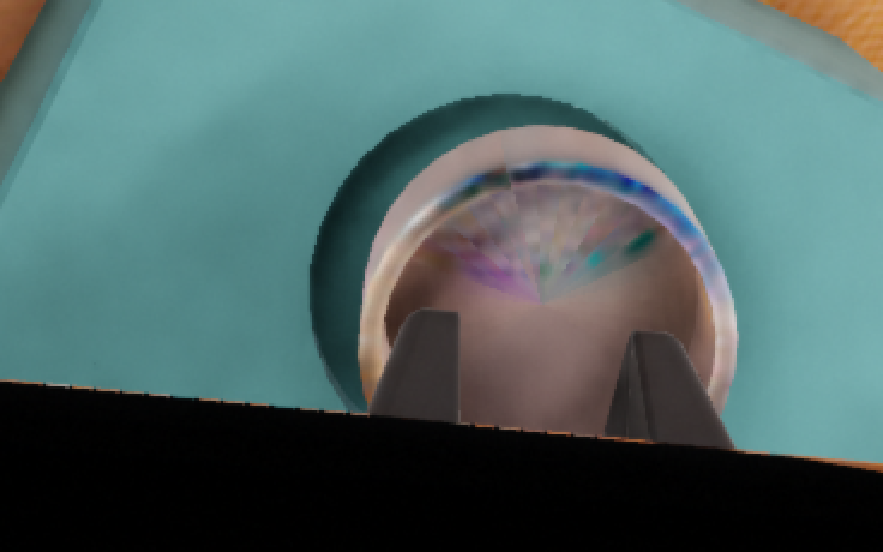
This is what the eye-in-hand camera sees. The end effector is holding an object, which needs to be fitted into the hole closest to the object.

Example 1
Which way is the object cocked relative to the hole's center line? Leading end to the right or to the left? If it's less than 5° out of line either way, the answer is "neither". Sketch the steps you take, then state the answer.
Leading end at [540, 297]
10 mm back along its center line: [547, 336]
If it were straight, that would be at [556, 316]
The difference has a component of 8.7 px to the left
At about 13.88 px/mm, that's 8.7 / 13.88 = 0.6 mm
Its rear end leans asin(0.6 / 10) = 3° that way, so its leading end points to the right
Final answer: neither

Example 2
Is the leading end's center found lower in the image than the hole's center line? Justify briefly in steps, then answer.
Leading end at [540, 297], hole at [507, 290]
Gap along the axis ≈ 11.6 mm
Pushed straight in, it lands at [523, 277]
Its miss has a component of 12.0 px toward the top of the picture
Scale that way ≈ 12.24 px/mm
Offset = 12.0 / 12.24 = 1.0 mm
Final answer: No

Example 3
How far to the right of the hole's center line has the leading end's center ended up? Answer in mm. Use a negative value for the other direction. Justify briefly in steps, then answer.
Leading end at [540, 297], hole at [507, 290]
Gap along the axis ≈ 11.6 mm
Pushed straight in, it lands at [523, 277]
Its miss has a component of 16.2 px to the right
Scale that way ≈ 12.22 px/mm
Offset = 16.2 / 12.22 = 1.3 mm
Final answer: 1.3

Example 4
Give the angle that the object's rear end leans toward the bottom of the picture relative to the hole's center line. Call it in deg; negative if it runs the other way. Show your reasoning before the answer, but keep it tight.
Leading end at [540, 297]
10 mm back along its center line: [547, 336]
If it were straight, that would be at [556, 316]
The difference has a component of 20.7 px toward the bottom of the picture
At about 13.93 px/mm, that's 20.7 / 13.93 = 1.5 mm
Its rear end leans asin(1.5 / 10) = 9° that way, so its leading end points toward the top of the picture
Final answer: 9
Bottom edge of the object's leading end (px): [538, 464]
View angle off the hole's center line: 10°
